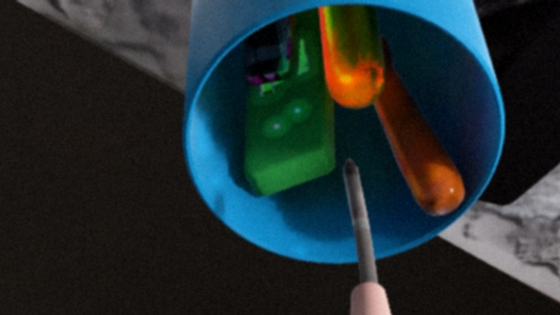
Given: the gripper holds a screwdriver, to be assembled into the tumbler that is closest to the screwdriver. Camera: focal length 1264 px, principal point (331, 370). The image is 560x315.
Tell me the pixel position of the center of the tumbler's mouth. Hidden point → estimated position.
(344, 143)

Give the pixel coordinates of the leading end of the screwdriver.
(348, 160)

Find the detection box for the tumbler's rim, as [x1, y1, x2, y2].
[191, 6, 497, 258]

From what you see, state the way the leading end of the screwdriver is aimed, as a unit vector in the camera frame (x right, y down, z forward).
[-0.05, -0.71, 0.71]

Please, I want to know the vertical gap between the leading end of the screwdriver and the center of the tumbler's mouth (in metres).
0.0020 m

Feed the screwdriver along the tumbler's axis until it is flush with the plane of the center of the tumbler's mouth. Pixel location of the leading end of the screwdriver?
(348, 155)

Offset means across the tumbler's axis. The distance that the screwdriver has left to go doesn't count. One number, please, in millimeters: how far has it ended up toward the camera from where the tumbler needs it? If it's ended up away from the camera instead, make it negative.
-4.0 mm

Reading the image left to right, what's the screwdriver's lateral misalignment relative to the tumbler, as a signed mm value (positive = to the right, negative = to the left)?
+0.7 mm
